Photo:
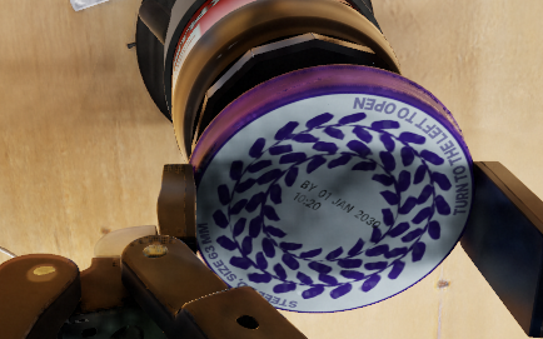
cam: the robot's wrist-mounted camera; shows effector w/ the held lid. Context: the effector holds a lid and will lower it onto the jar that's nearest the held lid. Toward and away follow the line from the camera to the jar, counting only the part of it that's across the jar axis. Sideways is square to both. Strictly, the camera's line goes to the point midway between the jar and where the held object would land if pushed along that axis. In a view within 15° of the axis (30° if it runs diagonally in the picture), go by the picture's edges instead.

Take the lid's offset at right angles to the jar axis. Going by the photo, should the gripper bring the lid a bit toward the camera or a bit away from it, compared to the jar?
A bit toward the camera, 2.4 mm.
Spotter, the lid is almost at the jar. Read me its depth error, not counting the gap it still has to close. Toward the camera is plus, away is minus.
-2.4 mm
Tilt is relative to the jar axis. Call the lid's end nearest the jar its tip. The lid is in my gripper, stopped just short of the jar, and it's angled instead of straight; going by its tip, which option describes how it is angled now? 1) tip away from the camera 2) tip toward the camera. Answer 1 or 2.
2
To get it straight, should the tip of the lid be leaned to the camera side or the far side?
Lean it 12° to the far side.
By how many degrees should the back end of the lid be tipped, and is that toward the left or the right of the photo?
5°, toward the right.
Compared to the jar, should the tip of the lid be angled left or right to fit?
Left.
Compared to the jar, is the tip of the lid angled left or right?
Right.
